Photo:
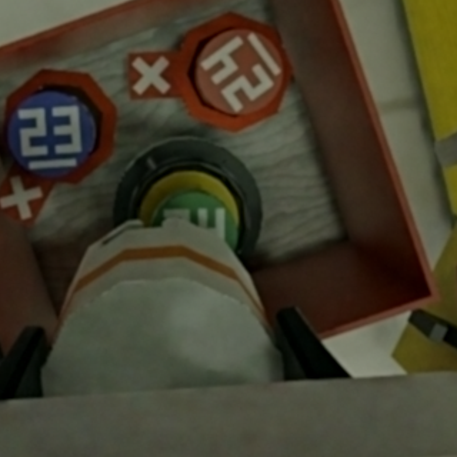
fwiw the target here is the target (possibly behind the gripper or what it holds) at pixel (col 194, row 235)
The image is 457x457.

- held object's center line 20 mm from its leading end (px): (161, 336)
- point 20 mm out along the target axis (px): (199, 250)
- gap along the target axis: 19.0 mm
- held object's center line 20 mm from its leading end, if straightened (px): (162, 330)
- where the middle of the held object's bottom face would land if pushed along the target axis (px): (159, 286)
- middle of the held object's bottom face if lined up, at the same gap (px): (199, 249)
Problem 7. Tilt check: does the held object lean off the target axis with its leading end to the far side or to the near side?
near side
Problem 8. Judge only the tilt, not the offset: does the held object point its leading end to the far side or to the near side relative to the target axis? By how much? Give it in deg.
5 degrees to the near side
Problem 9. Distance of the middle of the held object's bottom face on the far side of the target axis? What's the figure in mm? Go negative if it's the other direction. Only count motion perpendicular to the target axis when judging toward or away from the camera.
16.7
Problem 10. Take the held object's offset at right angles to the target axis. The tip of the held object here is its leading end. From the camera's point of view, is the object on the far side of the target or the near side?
The far side
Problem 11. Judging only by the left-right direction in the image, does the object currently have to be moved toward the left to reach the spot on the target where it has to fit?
No
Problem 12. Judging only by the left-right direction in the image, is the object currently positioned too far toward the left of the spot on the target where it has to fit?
Yes
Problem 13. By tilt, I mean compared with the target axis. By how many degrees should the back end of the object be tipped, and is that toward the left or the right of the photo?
2°, toward the right.
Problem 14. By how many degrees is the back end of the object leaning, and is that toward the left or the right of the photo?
2°, toward the left.
